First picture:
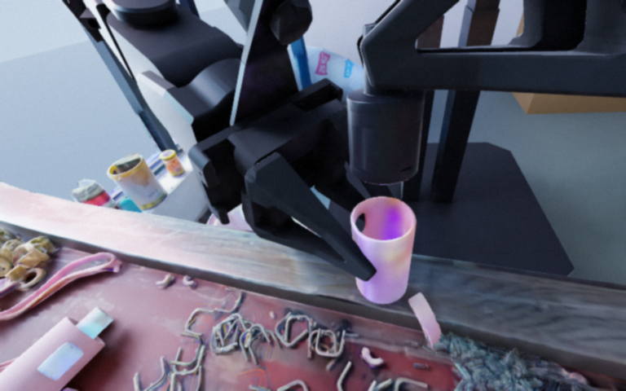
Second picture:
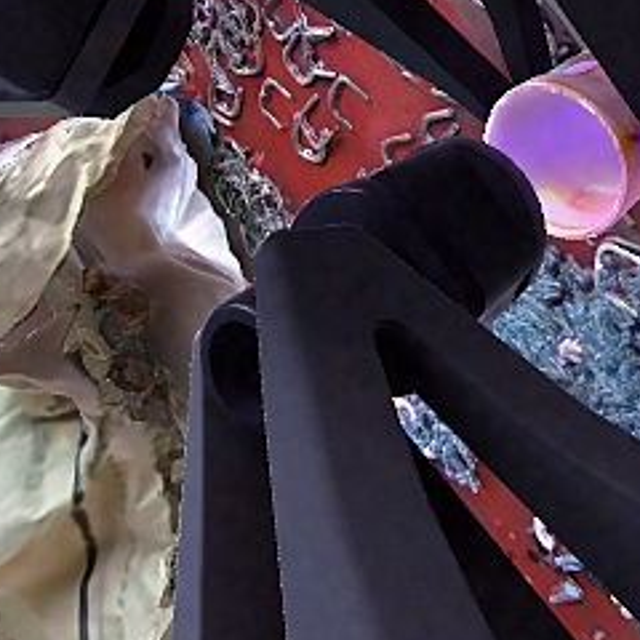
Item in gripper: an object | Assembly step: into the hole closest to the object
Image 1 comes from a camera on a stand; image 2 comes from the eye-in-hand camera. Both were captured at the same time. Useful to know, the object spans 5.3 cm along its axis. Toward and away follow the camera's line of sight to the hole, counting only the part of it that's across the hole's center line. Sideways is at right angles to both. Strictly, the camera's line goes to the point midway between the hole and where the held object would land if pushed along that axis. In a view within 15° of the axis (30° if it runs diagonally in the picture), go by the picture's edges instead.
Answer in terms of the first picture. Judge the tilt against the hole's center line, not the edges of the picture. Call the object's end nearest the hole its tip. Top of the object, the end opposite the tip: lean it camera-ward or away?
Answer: Camera-ward

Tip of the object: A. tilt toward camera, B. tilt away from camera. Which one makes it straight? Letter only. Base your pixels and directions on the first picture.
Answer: B

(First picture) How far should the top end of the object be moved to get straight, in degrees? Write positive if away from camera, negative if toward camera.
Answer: -10°
